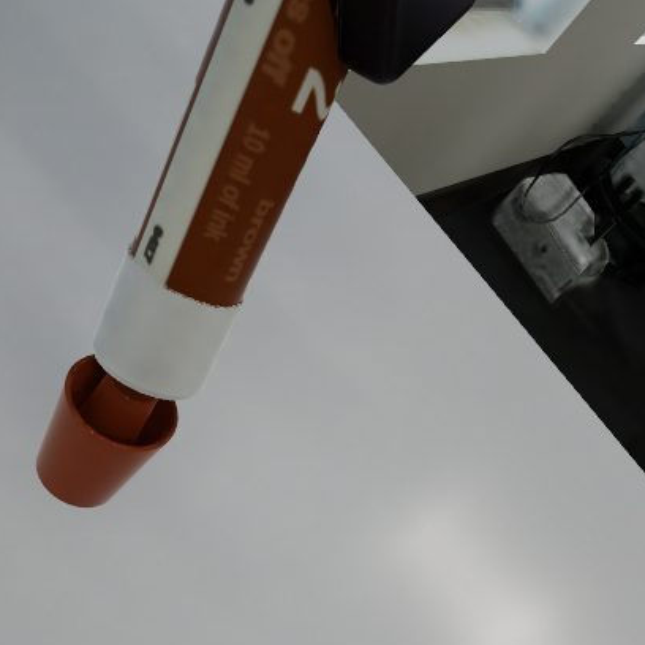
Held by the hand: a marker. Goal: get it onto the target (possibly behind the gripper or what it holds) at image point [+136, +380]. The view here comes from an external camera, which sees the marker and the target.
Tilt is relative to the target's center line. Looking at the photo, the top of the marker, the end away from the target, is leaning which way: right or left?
left
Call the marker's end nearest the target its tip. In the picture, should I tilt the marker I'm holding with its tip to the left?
Yes
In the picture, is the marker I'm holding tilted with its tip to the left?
No
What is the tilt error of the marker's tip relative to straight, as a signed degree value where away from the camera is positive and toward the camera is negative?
-17.5°
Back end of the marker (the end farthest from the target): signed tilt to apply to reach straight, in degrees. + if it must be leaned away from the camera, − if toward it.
-17.5°
